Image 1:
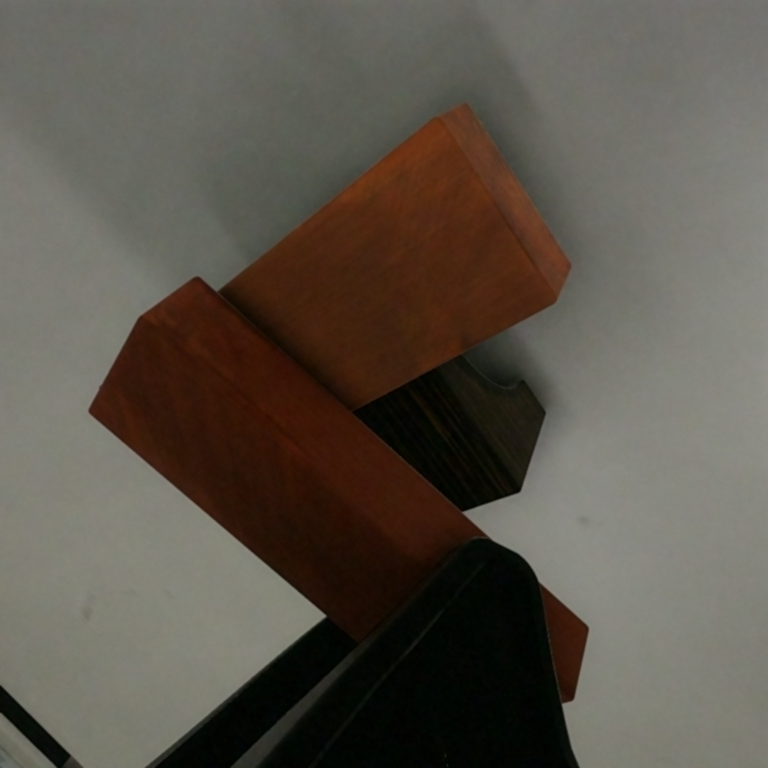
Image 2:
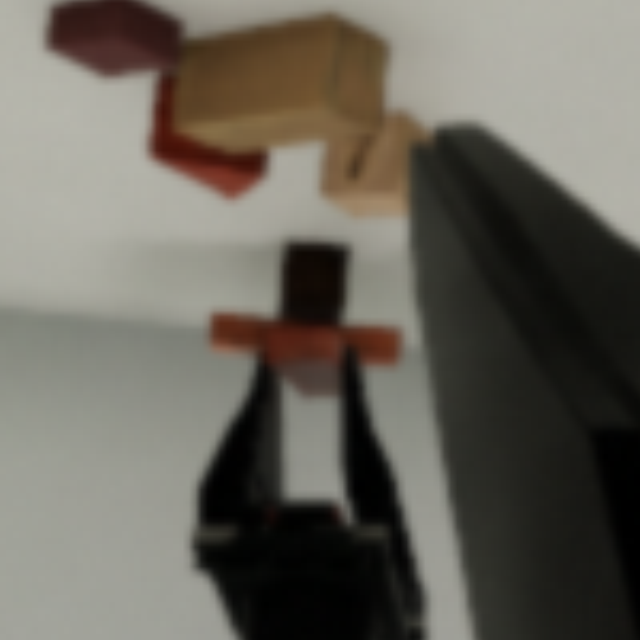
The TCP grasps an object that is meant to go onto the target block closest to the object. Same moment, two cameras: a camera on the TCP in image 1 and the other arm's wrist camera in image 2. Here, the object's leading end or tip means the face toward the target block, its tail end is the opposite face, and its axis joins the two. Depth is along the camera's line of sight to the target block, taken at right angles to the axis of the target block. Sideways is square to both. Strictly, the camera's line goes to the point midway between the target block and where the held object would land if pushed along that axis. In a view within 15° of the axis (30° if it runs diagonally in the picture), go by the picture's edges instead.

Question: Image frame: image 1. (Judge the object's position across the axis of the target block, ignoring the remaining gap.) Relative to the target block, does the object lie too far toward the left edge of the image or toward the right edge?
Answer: It lies too far toward the left edge.
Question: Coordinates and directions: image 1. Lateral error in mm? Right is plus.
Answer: -5 mm
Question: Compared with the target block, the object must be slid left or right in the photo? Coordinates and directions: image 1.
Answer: Right
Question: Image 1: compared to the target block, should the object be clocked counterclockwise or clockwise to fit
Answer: clockwise
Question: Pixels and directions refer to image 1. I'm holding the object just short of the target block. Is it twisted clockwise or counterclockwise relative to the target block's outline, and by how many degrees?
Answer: Counterclockwise, 13 degrees.
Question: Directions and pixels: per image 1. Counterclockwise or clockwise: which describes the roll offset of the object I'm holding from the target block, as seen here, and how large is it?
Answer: Counterclockwise, 13°.
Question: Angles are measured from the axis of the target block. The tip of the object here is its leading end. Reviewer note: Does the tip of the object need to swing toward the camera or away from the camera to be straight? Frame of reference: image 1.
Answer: The tip needs to swing 6° away from the camera.
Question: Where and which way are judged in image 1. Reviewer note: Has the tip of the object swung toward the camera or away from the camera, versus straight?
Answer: The tip has swung 6° toward the camera.
